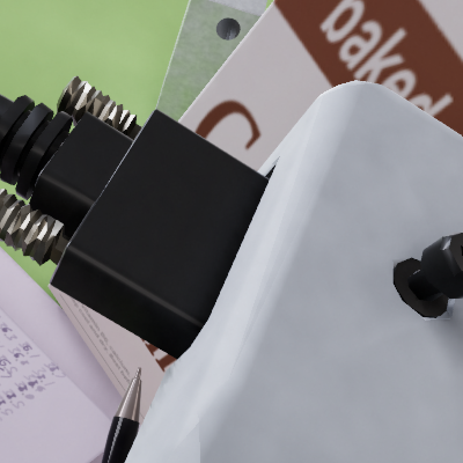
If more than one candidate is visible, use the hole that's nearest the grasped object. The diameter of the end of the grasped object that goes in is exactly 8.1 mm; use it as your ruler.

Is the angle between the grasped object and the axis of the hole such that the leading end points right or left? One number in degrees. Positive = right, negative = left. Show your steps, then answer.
Leading end at (140, 366)
20 mm back along its center line: (122, 433)
If it were straight, that would be at (124, 431)
The difference has a component of 0.7 px left
At about 3.58 px/mm, that's 0.7 / 3.58 = 0.2 mm
Its rear end leans asin(0.2 / 20) = 1° that way, so its leading end points right
So: +1
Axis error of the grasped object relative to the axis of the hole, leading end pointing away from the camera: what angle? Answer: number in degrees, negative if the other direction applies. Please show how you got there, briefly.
Leading end at (140, 366)
20 mm back along its center line: (122, 433)
If it were straight, that would be at (124, 431)
The difference has a component of 4.0 px away from the camera
At about 1.06 px/mm, that's 4.0 / 1.06 = 3.8 mm
Its rear end leans asin(3.8 / 20) = 11° that way, so its leading end points towards the camera
So: -11
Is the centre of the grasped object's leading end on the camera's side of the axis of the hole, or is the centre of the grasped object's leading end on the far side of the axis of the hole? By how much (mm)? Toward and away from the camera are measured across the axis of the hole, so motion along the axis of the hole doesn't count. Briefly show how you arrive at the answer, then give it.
Leading end at (140, 366), hole at (228, 29)
Gap along the axis ≈ 145.8 mm
Pushed straight in, it lands at (222, 32)
Its miss has a component of 4.3 px away from the camera
Scale that way ≈ 2.41 px/mm
Offset = 4.3 / 2.41 = 1.8 mm
So: Far side, 1.8 mm
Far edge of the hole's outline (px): (225, 39)
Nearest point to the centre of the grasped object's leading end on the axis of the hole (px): (146, 365)
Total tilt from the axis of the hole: 11°
